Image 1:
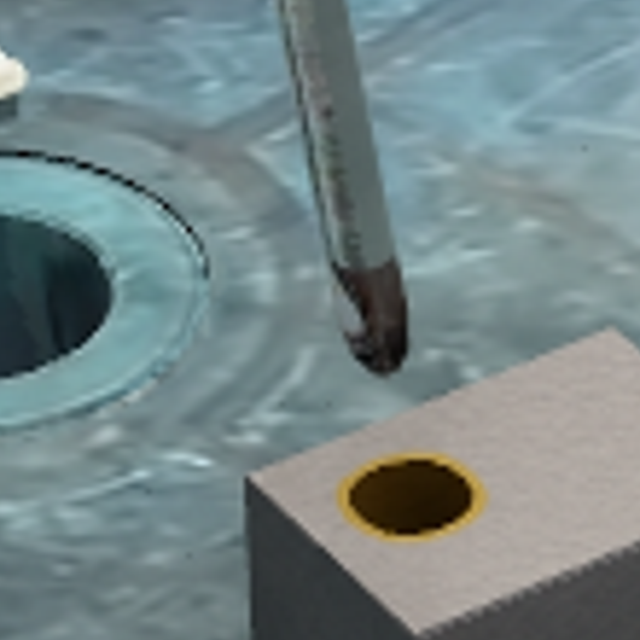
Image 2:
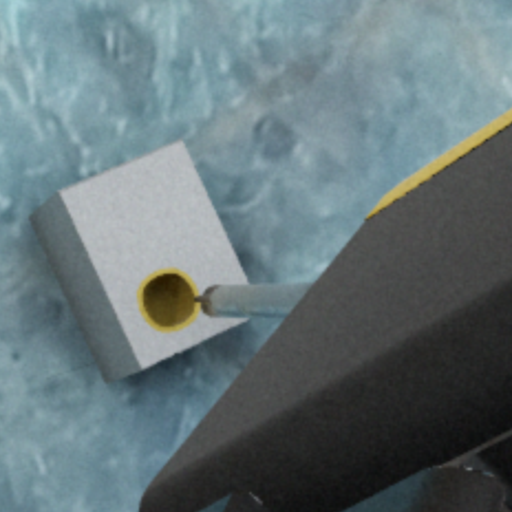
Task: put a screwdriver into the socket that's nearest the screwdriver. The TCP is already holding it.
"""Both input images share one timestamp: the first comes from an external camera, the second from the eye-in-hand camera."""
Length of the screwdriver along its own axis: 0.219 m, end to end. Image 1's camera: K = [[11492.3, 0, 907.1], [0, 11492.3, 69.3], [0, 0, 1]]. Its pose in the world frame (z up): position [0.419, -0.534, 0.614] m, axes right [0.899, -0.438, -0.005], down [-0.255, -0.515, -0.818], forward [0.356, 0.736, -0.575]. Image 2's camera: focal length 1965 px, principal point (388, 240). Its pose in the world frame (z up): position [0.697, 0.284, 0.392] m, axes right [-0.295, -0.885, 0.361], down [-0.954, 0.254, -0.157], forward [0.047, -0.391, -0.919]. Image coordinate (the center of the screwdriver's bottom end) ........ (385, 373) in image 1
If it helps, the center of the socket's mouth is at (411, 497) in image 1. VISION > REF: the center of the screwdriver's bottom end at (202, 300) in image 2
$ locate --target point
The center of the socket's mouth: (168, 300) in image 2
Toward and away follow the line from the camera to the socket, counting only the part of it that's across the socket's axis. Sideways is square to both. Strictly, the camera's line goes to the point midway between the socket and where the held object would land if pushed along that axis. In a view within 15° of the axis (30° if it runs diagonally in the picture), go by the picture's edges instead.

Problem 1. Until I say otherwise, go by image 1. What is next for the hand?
Swing the screwdriver's tail end 7° right and 3° away from the camera, pivoting on its leading end. Move the screwdriver 1.8 mm right and 2.5 mm away from the camera. Then slide it straight in.
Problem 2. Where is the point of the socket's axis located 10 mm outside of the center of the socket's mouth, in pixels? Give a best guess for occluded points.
(407, 401)
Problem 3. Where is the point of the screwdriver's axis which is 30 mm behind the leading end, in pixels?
(328, 94)
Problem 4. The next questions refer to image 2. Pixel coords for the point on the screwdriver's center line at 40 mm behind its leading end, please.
(278, 301)
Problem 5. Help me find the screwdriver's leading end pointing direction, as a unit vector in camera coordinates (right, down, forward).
[-0.40, 0.03, 0.92]
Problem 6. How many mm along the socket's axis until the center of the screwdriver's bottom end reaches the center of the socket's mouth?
14.9 mm
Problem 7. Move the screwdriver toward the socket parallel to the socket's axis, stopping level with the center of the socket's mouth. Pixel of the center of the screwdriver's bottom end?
(180, 310)
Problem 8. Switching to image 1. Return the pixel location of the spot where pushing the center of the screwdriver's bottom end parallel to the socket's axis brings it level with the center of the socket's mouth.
(390, 516)
